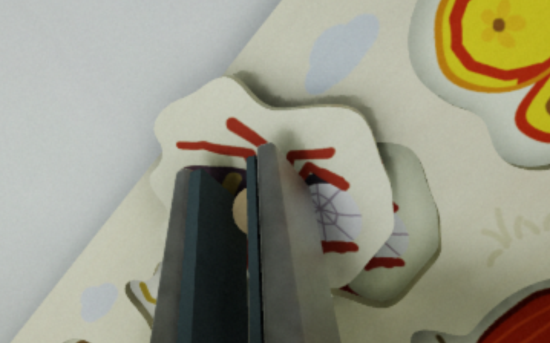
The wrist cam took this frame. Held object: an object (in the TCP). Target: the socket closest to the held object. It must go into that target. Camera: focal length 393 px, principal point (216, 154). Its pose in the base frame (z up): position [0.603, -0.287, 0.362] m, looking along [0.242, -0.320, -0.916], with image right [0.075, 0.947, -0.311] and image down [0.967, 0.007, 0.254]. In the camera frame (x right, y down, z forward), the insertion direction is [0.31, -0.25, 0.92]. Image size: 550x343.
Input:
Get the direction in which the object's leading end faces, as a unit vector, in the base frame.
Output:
[-0.06, 0.04, -1.00]
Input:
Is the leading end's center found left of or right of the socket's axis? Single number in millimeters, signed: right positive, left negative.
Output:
-16.1
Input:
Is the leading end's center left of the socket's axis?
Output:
Yes
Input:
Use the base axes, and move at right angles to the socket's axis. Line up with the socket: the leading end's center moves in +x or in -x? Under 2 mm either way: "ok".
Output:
+x
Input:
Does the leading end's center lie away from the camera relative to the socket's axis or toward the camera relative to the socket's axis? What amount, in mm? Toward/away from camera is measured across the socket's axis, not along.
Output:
Toward, 6.3 mm
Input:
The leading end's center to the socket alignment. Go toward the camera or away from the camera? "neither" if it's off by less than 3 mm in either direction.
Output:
Away
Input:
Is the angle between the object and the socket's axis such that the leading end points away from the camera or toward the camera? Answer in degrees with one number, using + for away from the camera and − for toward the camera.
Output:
-4.1
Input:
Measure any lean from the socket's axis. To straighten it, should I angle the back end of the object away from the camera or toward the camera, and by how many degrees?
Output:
Toward the camera, 4.1 degrees
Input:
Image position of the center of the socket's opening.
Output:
(311, 222)
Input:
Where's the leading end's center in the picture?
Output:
(258, 192)
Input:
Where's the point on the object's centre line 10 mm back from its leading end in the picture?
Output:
(248, 208)
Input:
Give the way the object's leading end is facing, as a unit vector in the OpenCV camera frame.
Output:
[0.35, -0.31, 0.89]
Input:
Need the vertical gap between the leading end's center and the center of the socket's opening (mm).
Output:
8.9 mm
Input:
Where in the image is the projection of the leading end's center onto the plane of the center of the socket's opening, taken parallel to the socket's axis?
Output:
(265, 181)
